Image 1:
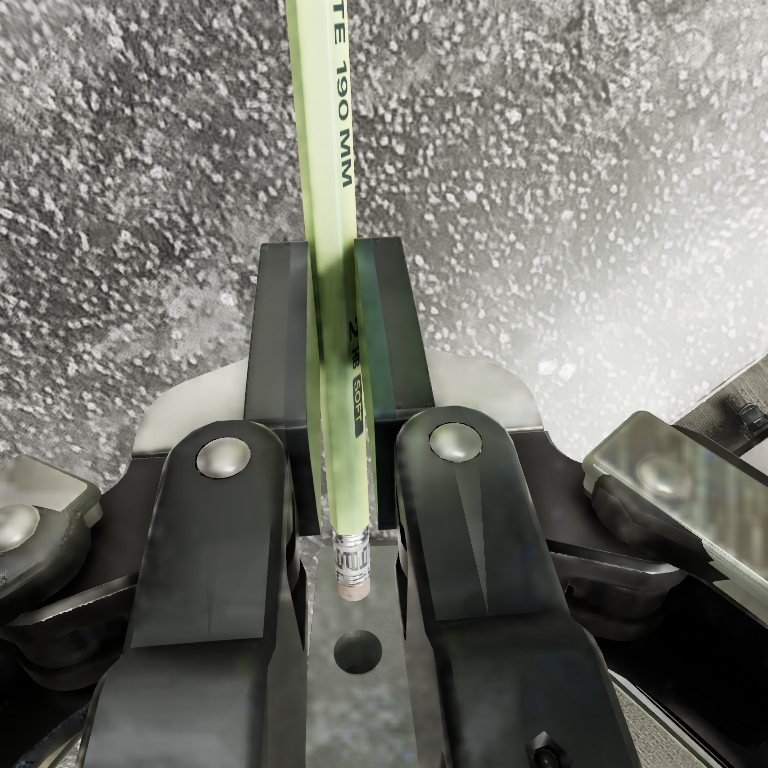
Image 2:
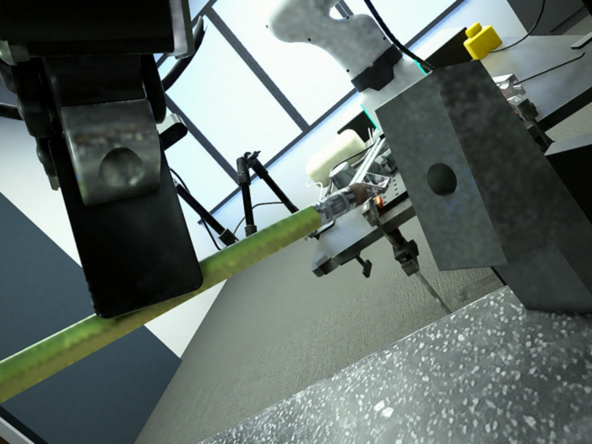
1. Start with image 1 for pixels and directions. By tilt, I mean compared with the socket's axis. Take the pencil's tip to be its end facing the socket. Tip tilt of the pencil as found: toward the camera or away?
As found, the tip is tilted 4° toward the camera.
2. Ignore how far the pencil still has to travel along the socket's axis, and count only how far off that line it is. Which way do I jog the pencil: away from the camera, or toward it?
away
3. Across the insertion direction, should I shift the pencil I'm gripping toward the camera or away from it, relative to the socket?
I should shift it away from the camera.
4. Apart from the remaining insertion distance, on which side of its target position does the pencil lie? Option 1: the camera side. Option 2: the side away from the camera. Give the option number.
1
